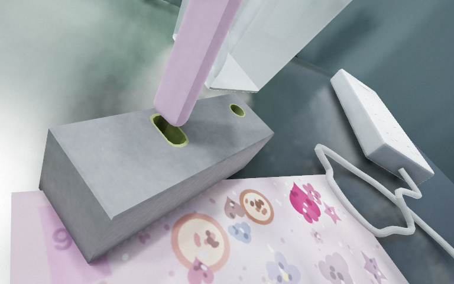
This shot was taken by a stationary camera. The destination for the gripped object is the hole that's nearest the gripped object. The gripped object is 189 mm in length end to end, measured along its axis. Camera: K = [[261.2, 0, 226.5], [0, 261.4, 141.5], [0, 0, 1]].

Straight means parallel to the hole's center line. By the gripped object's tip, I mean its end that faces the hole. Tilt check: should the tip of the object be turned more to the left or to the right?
left
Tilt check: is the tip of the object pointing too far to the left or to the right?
right
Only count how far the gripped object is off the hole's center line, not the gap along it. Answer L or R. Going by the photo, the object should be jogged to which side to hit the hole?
R
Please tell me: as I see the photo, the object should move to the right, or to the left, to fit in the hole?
To the right
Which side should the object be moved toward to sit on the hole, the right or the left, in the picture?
right
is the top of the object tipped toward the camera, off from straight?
no
